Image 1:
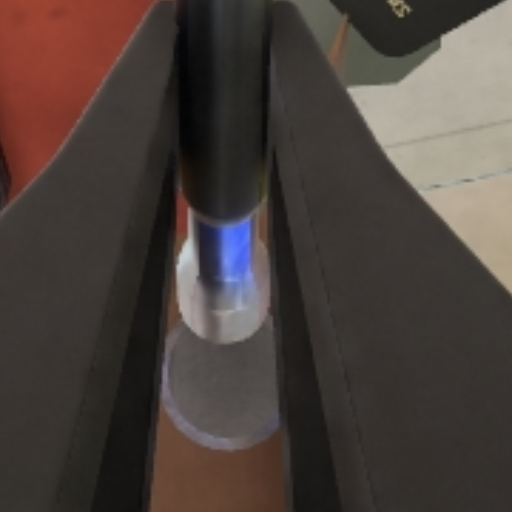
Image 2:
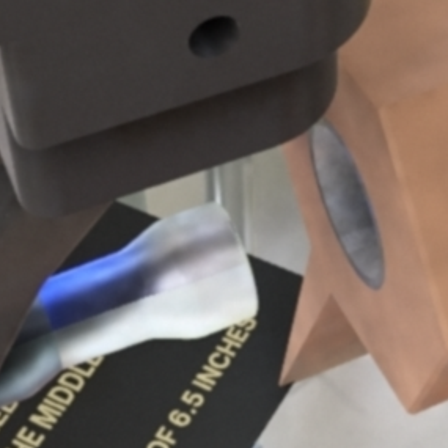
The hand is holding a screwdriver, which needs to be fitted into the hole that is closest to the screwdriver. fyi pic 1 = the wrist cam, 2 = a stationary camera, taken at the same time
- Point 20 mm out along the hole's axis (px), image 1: (228, 273)
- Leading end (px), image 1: (224, 297)
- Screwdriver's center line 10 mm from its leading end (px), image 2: (142, 292)
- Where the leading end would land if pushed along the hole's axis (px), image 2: (347, 216)
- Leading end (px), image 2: (236, 257)
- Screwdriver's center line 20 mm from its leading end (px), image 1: (223, 194)
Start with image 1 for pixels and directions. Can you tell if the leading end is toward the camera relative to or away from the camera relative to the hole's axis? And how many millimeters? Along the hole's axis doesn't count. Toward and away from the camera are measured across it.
Away, 2 mm
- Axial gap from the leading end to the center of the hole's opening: 12 mm
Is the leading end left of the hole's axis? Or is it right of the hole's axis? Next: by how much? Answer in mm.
Left, 1 mm
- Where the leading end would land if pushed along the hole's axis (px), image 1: (224, 355)
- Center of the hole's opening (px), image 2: (345, 201)
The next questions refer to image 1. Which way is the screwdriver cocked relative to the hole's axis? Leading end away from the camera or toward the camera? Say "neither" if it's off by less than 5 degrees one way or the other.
neither
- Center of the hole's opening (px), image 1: (228, 369)
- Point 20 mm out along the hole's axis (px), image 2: (161, 269)
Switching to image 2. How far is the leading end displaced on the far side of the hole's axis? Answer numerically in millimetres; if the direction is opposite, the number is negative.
1
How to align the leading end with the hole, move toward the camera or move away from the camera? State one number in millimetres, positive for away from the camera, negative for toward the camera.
-1
